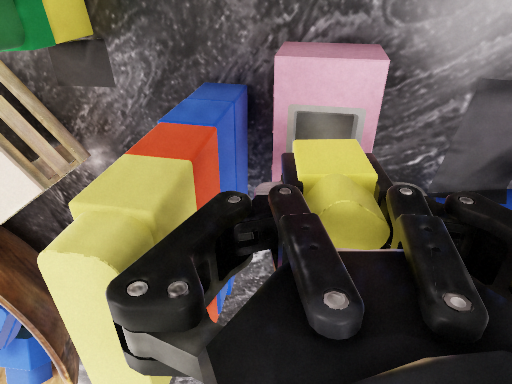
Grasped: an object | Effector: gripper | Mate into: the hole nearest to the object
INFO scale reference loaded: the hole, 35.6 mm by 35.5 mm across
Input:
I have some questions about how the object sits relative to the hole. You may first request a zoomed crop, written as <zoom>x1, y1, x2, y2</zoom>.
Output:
<zoom>200, 110, 400, 310</zoom>
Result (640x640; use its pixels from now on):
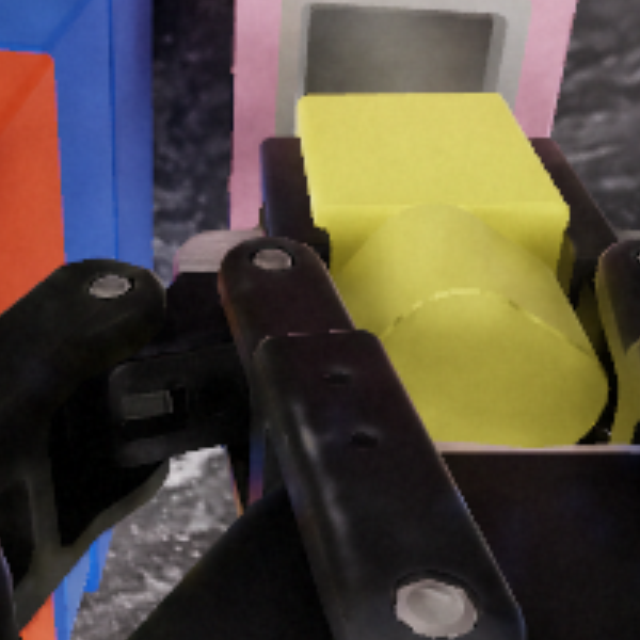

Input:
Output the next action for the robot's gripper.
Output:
Swing the object's tail end 9 degrees left, pivoting on its leading end. Shift the object 1.4 mm to the near side. Then push it straight in.

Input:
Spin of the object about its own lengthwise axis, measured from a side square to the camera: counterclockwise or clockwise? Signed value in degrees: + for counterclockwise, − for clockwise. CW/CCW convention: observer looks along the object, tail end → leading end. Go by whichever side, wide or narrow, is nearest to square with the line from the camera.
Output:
-19

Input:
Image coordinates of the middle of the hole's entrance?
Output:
(393, 101)

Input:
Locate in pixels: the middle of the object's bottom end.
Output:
(393, 185)

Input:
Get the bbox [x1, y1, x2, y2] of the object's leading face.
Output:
[292, 91, 504, 271]

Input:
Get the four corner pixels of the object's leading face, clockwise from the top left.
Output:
(297, 94), (504, 91), (481, 269), (292, 271)

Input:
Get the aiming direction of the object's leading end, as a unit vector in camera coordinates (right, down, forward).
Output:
[0.03, -0.50, 0.86]

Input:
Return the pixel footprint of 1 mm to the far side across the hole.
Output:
5.1

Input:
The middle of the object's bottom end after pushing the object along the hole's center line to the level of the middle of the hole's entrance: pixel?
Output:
(397, 109)
